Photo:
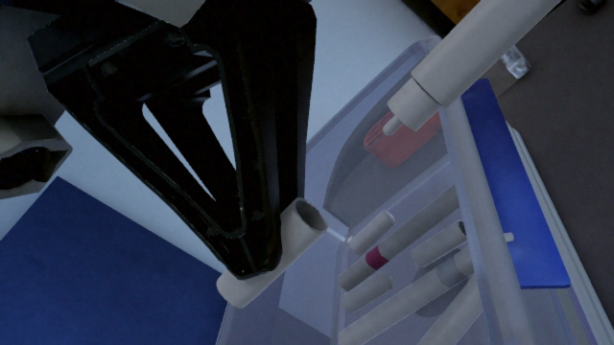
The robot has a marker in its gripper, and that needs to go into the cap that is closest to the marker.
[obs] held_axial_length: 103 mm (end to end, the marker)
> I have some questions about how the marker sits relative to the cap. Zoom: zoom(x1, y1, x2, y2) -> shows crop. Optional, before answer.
zoom(280, 0, 540, 260)
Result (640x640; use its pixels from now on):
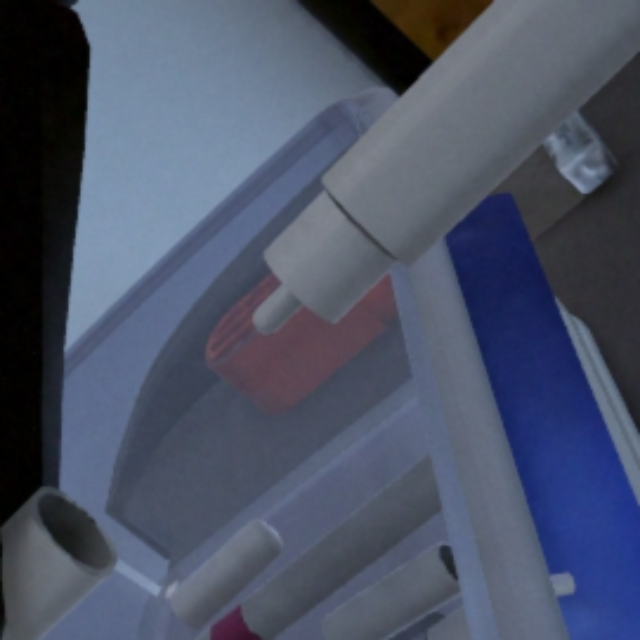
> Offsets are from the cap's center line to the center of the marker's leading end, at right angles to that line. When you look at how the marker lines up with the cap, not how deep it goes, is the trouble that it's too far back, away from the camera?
No
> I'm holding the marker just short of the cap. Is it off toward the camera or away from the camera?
It's off toward the camera.
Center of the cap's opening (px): (74, 531)
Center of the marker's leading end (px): (257, 329)
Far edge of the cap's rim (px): (88, 517)
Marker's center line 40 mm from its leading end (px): (561, 28)
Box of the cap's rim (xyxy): [37, 494, 110, 568]
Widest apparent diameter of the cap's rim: 96 px
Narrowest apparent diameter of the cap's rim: 40 px
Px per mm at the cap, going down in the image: 8.7
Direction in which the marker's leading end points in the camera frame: [-0.64, 0.66, 0.39]
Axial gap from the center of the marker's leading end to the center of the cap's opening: 31.8 mm
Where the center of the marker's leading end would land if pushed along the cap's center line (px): (60, 523)
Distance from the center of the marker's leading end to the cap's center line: 2.2 mm
